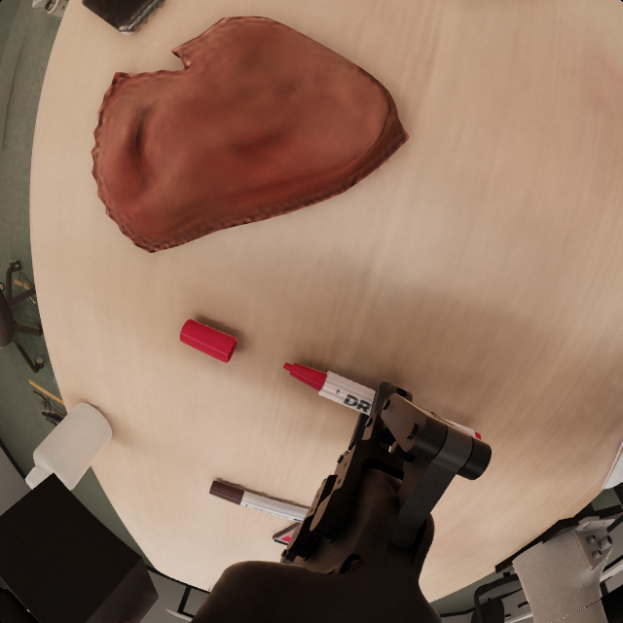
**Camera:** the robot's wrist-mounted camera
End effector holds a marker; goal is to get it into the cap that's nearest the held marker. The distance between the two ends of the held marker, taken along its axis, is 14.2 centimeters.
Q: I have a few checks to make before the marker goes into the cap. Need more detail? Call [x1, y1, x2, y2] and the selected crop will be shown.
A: [200, 300, 330, 430]
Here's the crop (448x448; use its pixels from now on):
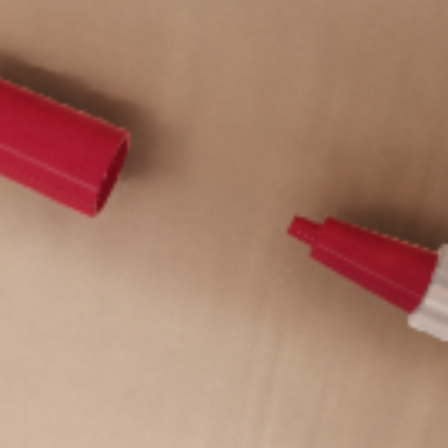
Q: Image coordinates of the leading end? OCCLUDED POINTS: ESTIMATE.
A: (290, 223)
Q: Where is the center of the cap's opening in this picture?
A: (112, 175)
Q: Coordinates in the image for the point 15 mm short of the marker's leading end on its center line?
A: (369, 259)
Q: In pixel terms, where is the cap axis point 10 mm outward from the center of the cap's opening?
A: (164, 197)
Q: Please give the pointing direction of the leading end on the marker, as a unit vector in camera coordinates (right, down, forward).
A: [-0.91, -0.41, 0.02]
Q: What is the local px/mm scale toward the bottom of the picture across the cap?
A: 5.7
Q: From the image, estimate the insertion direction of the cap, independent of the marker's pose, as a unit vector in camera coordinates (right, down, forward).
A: [-0.92, -0.38, -0.05]
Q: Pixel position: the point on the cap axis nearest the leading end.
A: (282, 245)
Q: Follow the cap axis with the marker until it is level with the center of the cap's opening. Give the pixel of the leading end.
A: (120, 153)
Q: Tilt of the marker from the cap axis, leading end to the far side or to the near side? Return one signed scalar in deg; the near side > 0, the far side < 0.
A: -4
